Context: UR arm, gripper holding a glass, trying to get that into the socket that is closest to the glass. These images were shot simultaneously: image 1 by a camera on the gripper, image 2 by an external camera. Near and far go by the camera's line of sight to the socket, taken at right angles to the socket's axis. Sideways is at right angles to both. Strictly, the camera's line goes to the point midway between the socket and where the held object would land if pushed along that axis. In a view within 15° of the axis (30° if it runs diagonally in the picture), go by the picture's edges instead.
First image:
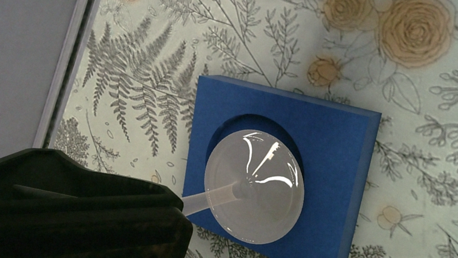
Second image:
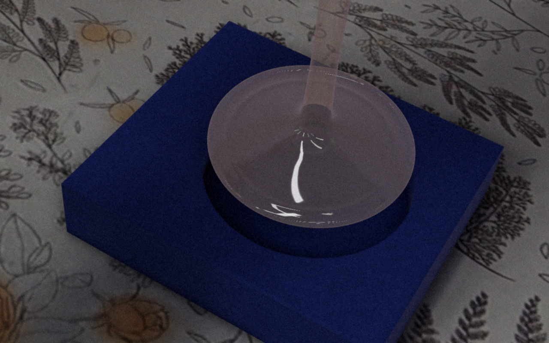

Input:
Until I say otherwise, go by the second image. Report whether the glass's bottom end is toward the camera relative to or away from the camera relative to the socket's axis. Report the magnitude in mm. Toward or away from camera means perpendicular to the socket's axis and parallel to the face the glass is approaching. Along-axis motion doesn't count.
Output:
Away, 9.3 mm

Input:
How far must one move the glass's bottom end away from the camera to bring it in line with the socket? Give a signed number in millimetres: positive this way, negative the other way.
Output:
-9.3

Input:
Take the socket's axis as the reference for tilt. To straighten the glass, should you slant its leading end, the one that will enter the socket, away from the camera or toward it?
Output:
toward

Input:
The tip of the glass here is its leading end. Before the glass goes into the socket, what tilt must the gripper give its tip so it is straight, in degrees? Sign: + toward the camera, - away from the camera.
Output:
+4°

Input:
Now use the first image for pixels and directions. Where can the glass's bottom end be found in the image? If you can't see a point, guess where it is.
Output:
[252, 186]

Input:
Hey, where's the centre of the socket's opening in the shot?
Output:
[251, 170]

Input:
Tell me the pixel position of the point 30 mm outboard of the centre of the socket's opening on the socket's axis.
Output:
[224, 180]

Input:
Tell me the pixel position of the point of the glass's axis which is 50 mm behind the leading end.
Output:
[203, 200]

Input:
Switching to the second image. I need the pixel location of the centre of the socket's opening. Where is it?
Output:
[309, 172]

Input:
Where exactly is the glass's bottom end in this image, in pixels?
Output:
[311, 144]

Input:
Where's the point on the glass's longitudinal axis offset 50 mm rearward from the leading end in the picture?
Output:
[328, 36]

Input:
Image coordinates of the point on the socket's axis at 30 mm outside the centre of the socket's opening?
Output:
[320, 107]

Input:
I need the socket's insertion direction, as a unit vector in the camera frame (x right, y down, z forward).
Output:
[-0.09, 0.66, 0.74]

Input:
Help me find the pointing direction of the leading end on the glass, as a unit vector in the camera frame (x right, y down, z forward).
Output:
[-0.07, 0.62, 0.78]

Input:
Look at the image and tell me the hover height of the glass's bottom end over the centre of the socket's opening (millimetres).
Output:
3.5 mm

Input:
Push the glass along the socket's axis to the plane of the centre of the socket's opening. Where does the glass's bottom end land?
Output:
[310, 151]

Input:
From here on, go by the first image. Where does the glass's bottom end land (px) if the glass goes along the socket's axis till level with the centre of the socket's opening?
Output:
[255, 185]

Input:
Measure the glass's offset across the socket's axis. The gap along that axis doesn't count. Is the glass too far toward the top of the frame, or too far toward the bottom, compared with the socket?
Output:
Too far toward the bottom

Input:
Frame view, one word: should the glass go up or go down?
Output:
up
